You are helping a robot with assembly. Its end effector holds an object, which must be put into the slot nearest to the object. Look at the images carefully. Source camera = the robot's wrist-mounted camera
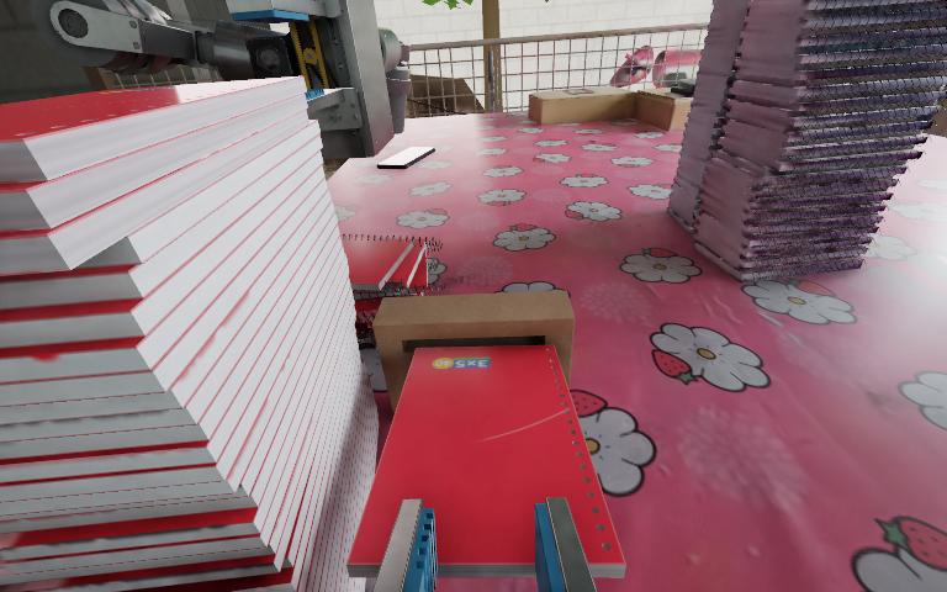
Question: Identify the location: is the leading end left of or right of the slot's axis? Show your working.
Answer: Leading end at (484, 350), slot at (473, 344)
Gap along the axis ≈ 3.2 mm
Pushed straight in, it lands at (484, 347)
Its miss has a component of 11.7 px right
Scale that way ≈ 1.7 px/mm
Offset = 11.7 / 1.7 = 6.9 mm
Answer: right

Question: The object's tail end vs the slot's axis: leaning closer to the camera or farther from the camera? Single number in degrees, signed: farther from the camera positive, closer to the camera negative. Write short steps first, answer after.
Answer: If it were straight, the object would be seen about 40° from end-on
It's seen about 29° from end-on
Its tail end leans 40 - 29 = 11° closer to the camera, so its leading end points farther from the camera
Answer: -11

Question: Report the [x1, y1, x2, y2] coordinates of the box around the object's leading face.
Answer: [415, 344, 554, 356]

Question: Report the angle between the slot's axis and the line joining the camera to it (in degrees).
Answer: 39°

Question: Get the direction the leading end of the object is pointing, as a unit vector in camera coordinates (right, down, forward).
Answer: [0.03, -0.37, 0.93]

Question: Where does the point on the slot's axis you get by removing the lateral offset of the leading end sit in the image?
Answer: (473, 347)

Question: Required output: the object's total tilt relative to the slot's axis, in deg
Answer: 10°
